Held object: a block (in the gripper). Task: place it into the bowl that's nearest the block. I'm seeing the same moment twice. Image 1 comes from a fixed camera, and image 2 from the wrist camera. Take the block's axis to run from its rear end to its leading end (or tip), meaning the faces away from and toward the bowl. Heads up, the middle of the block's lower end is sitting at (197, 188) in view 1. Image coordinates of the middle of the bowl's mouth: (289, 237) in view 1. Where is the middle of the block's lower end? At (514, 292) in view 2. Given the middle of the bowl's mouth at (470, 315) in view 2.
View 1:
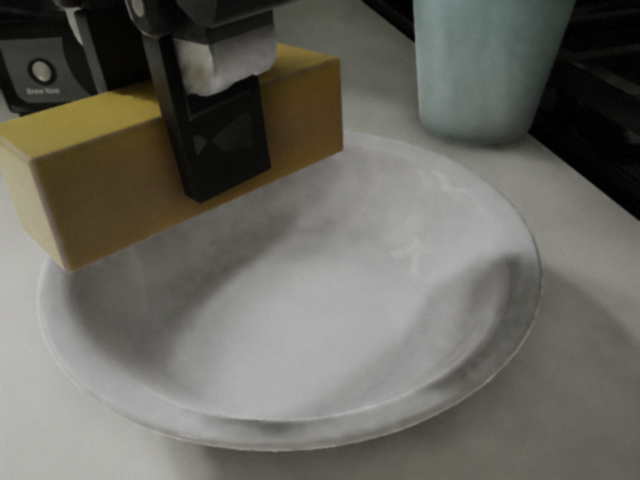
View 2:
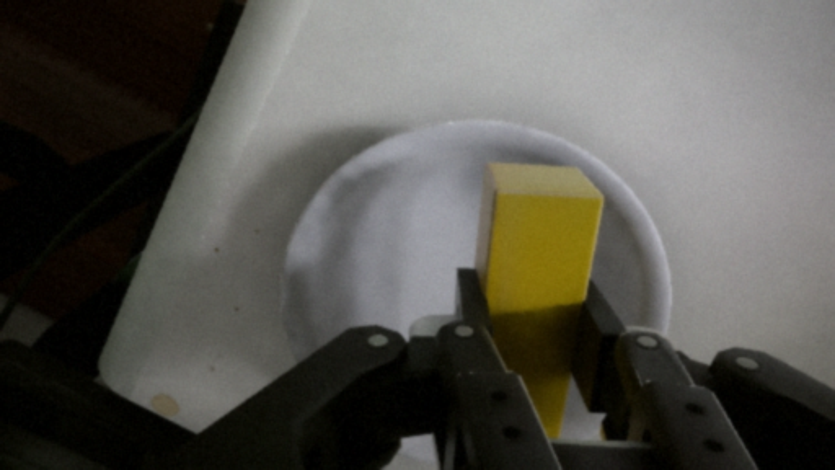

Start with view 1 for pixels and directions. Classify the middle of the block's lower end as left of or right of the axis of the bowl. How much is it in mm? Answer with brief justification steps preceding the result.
Leading end at (197, 188), bowl at (289, 237)
Gap along the axis ≈ 19.9 mm
Pushed straight in, it lands at (207, 249)
Its miss has a component of 82.7 px left
Scale that way ≈ 3.56 px/mm
Offset = 82.7 / 3.56 = 23.2 mm
Answer: left, 23.2 mm
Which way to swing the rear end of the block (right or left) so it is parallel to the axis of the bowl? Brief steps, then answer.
Leading end at (197, 188)
10 mm back along its center line: (191, 152)
If it were straight, that would be at (192, 154)
The difference has a component of 1.3 px left
At about 4.05 px/mm, that's 1.3 / 4.05 = 0.3 mm
Its rear end leans asin(0.3 / 10) = 2° that way, so its leading end points right
Answer: right
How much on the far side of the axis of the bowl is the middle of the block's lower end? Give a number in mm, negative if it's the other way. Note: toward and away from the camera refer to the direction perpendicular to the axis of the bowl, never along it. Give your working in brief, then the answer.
View 1: leading end at (197, 188), bowl at (289, 237)
View 2: leading end at (514, 292), bowl at (470, 315)
Let g be the gap along the axis, d the offset away from view 1's camera, and s the offset to the right in view 1
s ≈ -23.2 mm
In view 1 it looks 14.2 mm out along the axis: 0.81 g + 0.59 d + 0.05 s = 14.2
In view 2 it looks 13.5 mm across the axis (right is positive): 0.78 d - 0.63 s = 13.5
Solving: g = 20.0 mm, d = -1.4 mm
Answer: -1.4
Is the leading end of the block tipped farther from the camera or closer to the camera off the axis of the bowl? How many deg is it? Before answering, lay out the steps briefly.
If it were straight, the block would be seen about 59° from end-on
It's seen about 64° from end-on
Its rear end leans 64 - 59 = 5° farther from the camera, so its leading end points closer to the camera
Answer: closer, 5 degrees
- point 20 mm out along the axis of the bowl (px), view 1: (286, 176)
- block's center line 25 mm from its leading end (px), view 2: (528, 335)
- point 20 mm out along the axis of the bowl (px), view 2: (470, 345)
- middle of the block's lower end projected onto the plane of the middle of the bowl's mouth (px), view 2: (510, 266)
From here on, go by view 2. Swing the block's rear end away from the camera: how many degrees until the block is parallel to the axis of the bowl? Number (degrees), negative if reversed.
-2
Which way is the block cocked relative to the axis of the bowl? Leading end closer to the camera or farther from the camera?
closer
